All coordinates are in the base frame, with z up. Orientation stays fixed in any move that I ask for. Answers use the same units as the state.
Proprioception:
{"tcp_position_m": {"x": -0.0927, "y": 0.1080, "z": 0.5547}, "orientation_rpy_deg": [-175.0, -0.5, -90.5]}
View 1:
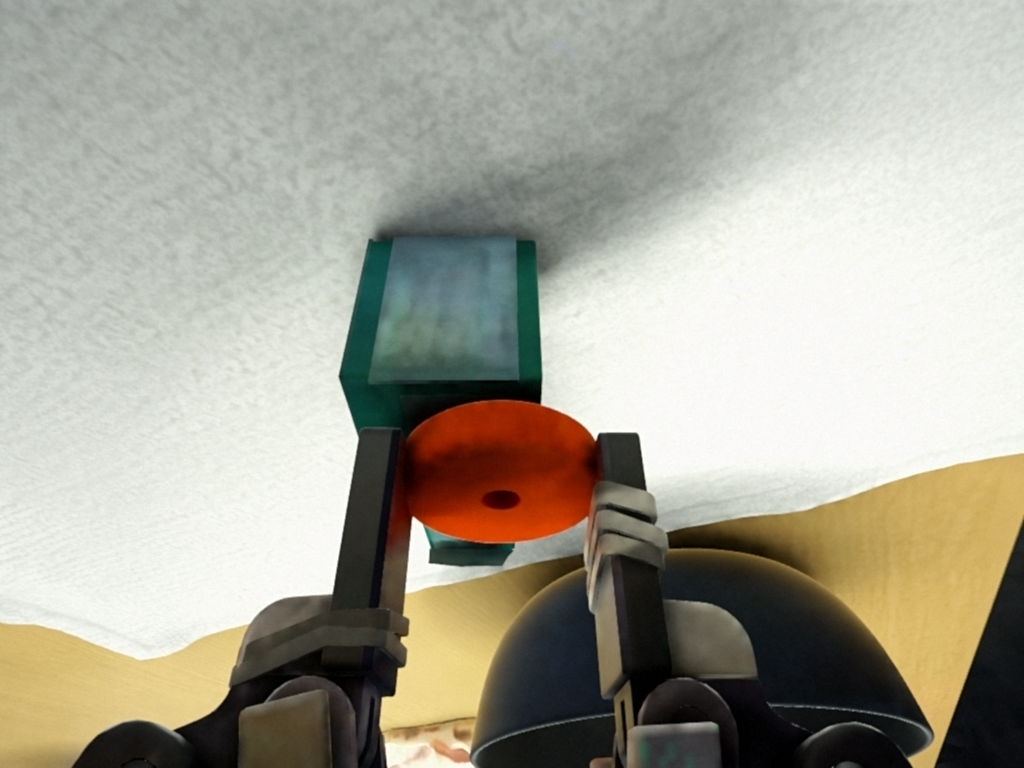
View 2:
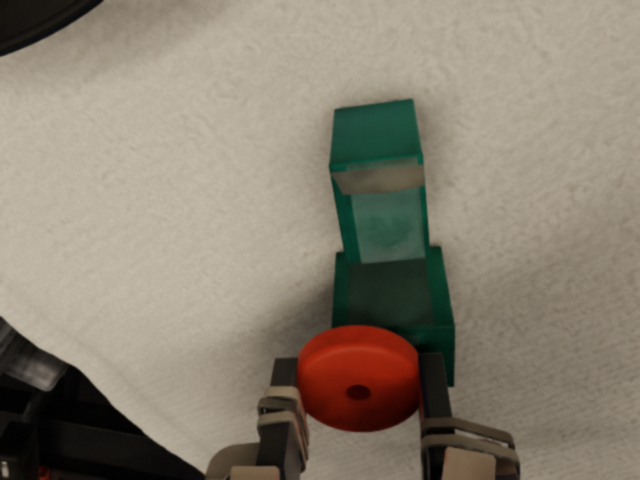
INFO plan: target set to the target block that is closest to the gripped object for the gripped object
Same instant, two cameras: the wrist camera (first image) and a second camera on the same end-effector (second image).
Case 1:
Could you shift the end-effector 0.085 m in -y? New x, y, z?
{"x": -0.0927, "y": 0.0230, "z": 0.5547}
